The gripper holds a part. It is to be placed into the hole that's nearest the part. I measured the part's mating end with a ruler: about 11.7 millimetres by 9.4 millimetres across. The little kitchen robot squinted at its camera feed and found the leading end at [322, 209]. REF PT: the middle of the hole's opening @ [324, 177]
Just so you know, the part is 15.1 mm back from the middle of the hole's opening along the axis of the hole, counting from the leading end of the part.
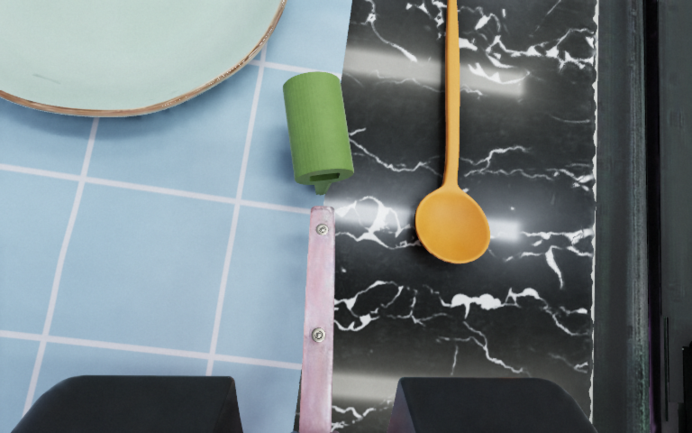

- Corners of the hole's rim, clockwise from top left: [309, 175], [340, 172], [338, 178], [309, 182]
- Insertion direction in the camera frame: [-0.14, -0.98, 0.14]
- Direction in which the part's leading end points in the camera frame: [0.00, -0.88, 0.47]
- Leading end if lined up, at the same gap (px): [329, 208]
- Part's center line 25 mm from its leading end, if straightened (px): [330, 263]

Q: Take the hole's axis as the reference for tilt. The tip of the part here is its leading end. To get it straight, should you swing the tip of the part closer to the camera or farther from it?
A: closer

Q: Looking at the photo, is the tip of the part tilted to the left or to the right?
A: To the right.

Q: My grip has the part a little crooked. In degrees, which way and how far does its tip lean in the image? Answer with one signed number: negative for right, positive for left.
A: -9°

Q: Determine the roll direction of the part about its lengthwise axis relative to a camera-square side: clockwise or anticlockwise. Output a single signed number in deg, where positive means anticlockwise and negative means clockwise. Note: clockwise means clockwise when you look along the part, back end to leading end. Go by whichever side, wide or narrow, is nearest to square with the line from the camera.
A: 0

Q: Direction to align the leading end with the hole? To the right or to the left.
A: Right

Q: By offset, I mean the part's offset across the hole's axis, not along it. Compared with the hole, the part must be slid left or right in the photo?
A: Right
